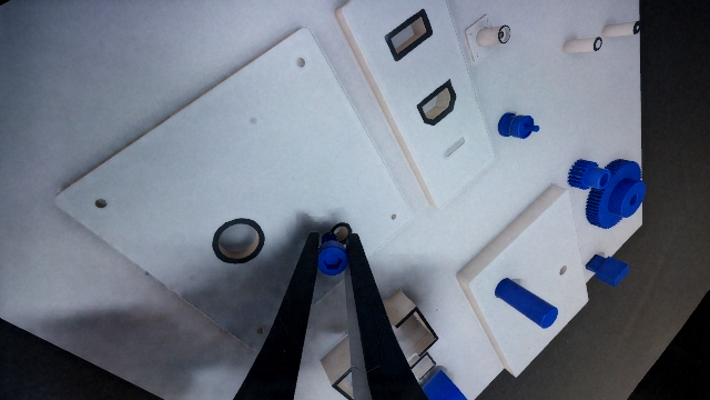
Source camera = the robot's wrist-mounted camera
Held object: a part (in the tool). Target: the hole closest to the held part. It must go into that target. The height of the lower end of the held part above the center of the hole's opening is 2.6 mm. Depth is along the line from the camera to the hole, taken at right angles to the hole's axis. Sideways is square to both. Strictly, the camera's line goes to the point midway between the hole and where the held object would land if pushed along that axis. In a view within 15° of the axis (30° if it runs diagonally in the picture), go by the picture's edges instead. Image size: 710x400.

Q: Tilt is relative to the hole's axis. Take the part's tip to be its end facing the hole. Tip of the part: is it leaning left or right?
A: Right.
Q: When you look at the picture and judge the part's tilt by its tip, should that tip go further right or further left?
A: The tip should go further left.
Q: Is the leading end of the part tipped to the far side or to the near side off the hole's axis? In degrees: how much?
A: far side, 19.7°
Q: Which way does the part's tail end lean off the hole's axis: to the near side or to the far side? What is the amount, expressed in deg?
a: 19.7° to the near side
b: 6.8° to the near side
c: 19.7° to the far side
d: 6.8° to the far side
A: a
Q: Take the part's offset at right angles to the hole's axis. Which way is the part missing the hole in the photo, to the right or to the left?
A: It's missing it to the left.
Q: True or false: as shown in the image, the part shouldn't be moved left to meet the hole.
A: True
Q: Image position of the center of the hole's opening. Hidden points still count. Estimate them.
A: [341, 234]
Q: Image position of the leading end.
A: [329, 239]
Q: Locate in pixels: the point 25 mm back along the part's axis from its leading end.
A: [331, 258]
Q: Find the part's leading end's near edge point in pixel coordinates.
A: [324, 233]
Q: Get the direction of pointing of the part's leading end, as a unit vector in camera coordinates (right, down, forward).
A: [-0.11, -0.18, 0.98]
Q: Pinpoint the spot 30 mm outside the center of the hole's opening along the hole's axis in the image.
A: [368, 262]
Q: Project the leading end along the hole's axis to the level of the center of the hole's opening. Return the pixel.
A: [327, 237]
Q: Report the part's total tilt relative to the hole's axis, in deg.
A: 21.7°
